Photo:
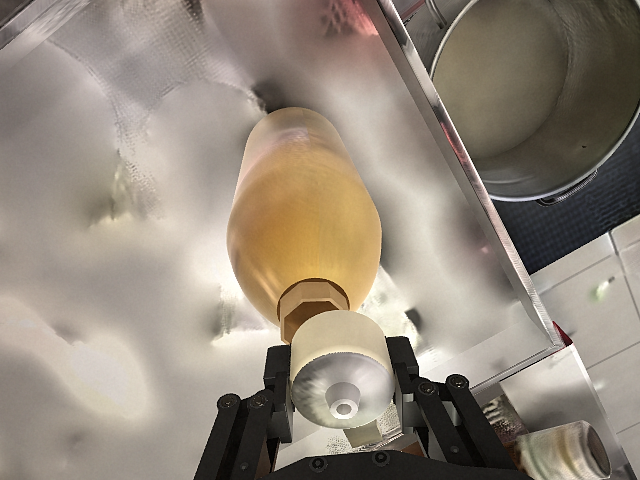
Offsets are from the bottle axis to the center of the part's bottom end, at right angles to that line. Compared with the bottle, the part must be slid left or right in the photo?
Left
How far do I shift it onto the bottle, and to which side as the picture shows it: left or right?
7.9 mm to the left
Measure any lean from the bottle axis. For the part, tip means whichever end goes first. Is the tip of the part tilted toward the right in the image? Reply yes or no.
yes
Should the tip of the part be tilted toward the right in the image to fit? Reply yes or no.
no
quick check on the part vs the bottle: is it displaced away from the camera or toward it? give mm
toward the camera, 2.6 mm
